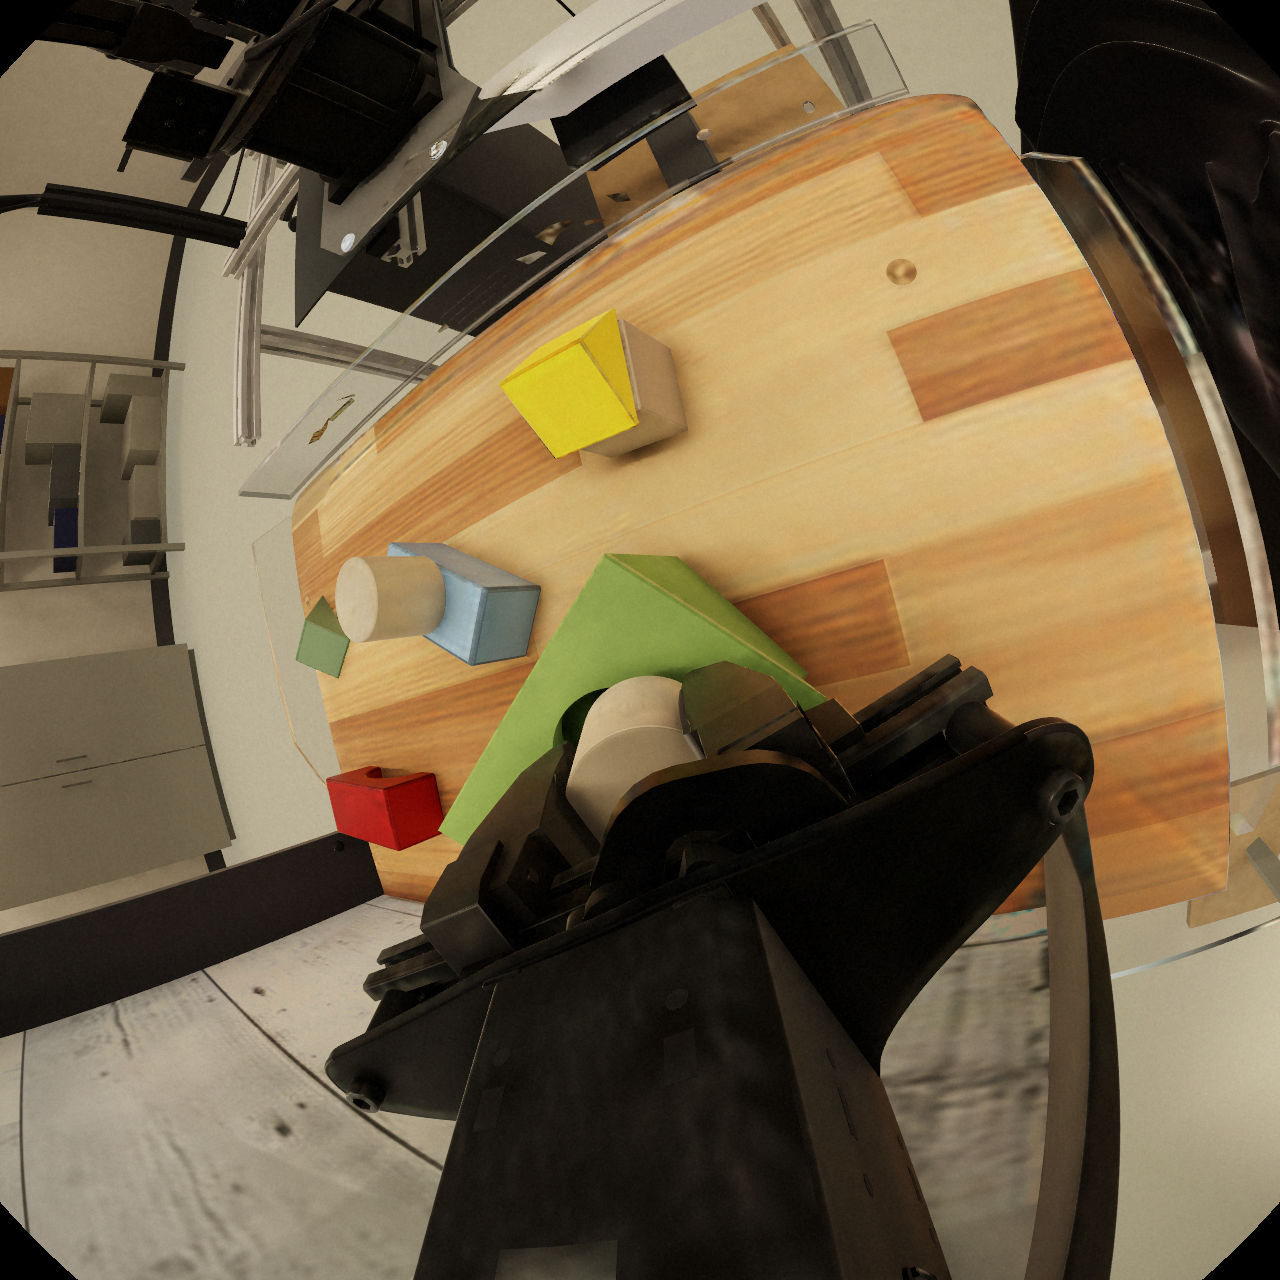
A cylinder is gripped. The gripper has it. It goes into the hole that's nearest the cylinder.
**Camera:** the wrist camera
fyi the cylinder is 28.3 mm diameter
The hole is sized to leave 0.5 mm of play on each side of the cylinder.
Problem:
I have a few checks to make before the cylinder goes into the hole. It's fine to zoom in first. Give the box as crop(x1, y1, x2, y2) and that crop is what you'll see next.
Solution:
crop(510, 550, 850, 890)
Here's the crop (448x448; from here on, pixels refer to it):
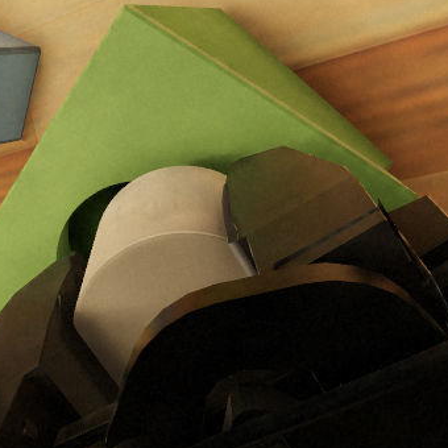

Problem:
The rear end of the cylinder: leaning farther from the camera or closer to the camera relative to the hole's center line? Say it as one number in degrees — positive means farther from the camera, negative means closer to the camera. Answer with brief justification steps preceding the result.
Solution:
Leading end at (184, 249)
10 mm back along its center line: (184, 274)
If it were straight, that would be at (185, 270)
The difference has a component of 4.4 px farther from the camera
At about 6.32 px/mm, that's 4.4 / 6.32 = 0.7 mm
Its rear end leans asin(0.7 / 10) = 4° that way, so its leading end points closer to the camera
Answer: +4

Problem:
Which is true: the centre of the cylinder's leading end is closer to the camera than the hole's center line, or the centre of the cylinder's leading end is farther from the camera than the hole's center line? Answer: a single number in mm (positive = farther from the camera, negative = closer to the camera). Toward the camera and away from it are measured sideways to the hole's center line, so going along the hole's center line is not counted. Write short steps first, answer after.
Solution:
Leading end at (184, 249), hole at (141, 263)
Gap along the axis ≈ 7.6 mm
Pushed straight in, it lands at (182, 235)
Its miss has a component of 28.4 px closer to the camera
Scale that way ≈ 5.55 px/mm
Offset = 28.4 / 5.55 = 5.1 mm
Answer: -5.1
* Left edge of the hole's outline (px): (56, 262)
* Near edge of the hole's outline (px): (140, 180)
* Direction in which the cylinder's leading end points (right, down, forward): [0.01, -0.22, 0.98]
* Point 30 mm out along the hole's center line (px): (135, 336)
